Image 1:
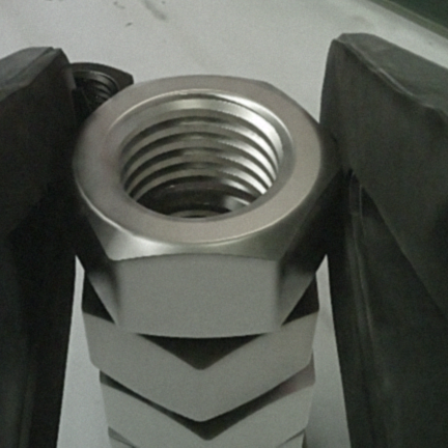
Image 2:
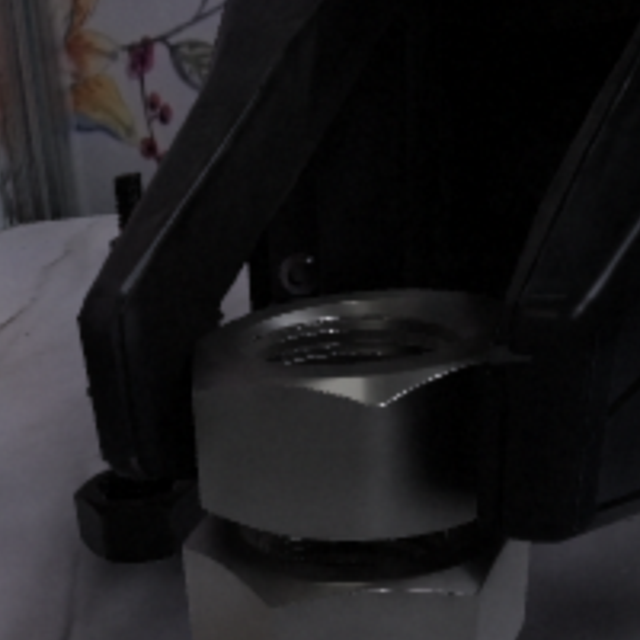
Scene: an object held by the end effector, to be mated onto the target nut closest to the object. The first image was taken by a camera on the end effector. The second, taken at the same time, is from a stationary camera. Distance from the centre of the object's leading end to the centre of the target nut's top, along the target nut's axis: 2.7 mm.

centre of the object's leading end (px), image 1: (200, 240)
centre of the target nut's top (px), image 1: (197, 245)
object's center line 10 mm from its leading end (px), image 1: (197, 166)
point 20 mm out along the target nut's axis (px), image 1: (195, 91)
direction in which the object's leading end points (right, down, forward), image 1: [0.04, 0.74, 0.67]
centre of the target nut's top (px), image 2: (349, 516)
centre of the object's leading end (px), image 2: (352, 477)
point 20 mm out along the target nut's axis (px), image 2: (344, 260)
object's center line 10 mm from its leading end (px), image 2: (353, 355)
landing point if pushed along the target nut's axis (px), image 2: (353, 508)
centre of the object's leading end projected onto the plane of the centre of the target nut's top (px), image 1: (201, 257)
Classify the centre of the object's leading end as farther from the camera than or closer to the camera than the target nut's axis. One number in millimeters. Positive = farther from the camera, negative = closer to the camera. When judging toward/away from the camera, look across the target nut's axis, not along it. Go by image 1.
-1.6
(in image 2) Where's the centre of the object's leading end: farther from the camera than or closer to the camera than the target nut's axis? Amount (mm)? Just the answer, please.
farther, 1.6 mm
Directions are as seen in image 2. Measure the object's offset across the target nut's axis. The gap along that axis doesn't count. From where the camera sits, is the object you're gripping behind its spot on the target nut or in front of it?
Behind
